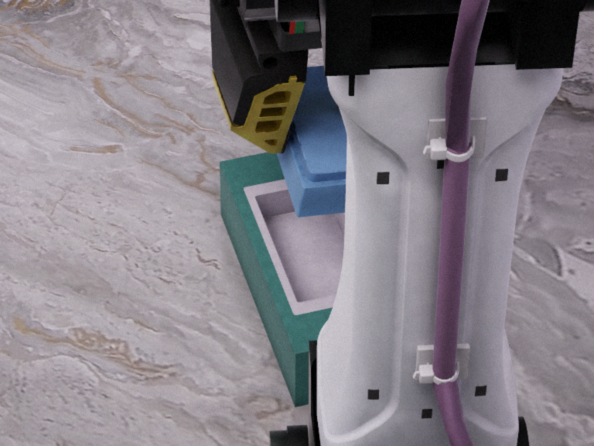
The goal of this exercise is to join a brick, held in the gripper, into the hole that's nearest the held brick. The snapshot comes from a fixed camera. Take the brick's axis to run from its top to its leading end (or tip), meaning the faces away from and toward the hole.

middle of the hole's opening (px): [314, 240]
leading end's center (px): [314, 156]
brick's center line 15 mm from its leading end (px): [319, 132]
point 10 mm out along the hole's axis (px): [314, 223]
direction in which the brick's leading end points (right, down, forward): [-0.14, 0.63, 0.76]
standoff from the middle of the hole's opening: 38.5 mm
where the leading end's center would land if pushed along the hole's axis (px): [313, 220]
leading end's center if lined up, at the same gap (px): [315, 175]

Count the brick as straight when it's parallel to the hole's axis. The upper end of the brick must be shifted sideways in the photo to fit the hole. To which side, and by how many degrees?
Left, 8°

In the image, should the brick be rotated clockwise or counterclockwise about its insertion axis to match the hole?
counterclockwise

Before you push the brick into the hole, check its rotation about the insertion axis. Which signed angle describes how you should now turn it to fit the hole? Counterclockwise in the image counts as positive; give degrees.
+2°

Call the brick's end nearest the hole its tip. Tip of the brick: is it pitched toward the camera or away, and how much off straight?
Away, 5°

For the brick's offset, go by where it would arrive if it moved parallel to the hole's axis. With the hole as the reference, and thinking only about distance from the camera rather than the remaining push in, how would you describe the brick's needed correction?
Closer to the camera

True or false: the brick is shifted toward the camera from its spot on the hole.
False
